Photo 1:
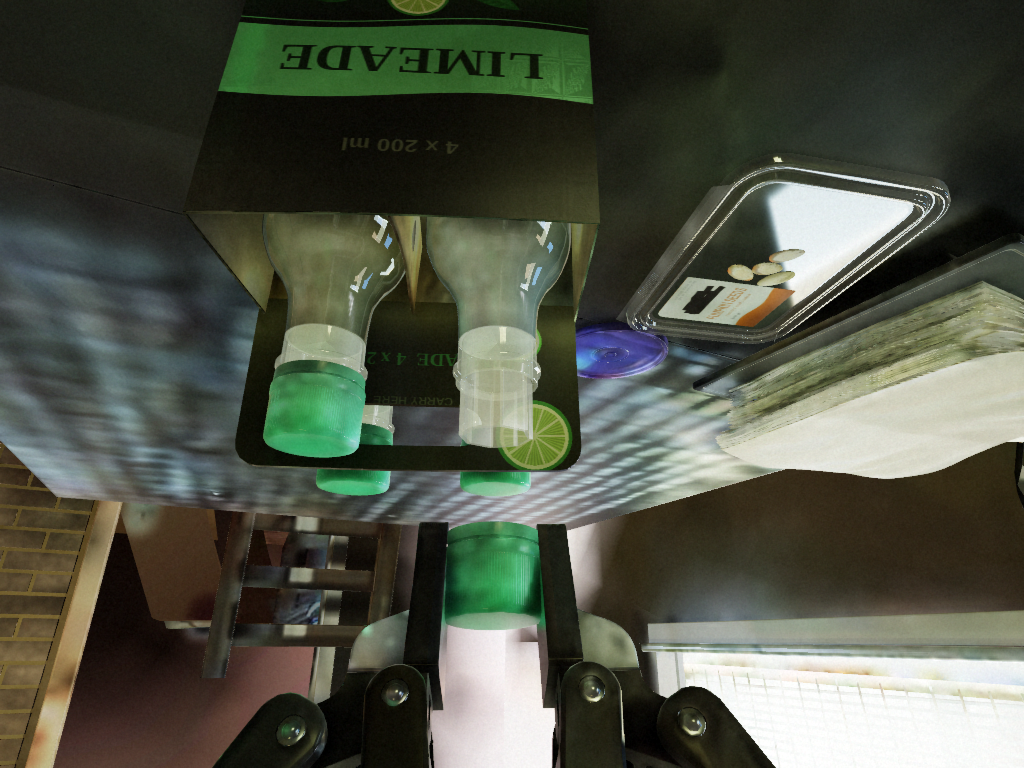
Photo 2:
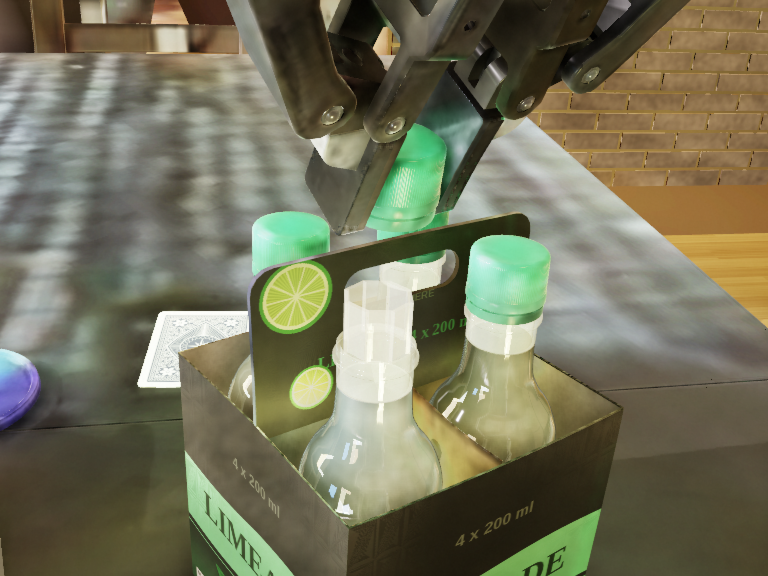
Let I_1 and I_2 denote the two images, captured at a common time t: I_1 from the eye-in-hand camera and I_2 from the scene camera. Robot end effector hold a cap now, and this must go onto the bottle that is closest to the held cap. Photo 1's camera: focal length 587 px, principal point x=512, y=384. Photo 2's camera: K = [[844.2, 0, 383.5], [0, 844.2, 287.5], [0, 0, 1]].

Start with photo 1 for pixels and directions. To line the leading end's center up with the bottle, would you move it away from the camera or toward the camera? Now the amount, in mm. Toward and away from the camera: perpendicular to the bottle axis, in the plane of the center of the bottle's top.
away, 2 mm
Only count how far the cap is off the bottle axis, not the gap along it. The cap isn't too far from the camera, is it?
No, it isn't.
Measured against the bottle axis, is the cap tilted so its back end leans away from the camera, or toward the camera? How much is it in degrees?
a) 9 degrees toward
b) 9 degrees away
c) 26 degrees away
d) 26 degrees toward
a
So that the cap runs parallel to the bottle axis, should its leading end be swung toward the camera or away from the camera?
toward
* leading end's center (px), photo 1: x=493, y=537
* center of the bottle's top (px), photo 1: x=496, y=437
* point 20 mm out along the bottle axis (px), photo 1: x=495, y=508
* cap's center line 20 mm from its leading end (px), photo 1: x=492, y=618
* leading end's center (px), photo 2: x=388, y=207
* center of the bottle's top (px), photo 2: x=378, y=295
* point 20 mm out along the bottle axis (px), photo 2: x=381, y=232
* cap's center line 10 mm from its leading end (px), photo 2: x=393, y=175
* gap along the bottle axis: 28 mm
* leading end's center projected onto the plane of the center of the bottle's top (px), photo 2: x=384, y=298
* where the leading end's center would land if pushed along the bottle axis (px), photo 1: x=494, y=434
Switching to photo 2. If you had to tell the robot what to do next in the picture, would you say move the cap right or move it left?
I'd say move it left.
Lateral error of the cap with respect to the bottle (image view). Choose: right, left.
Right
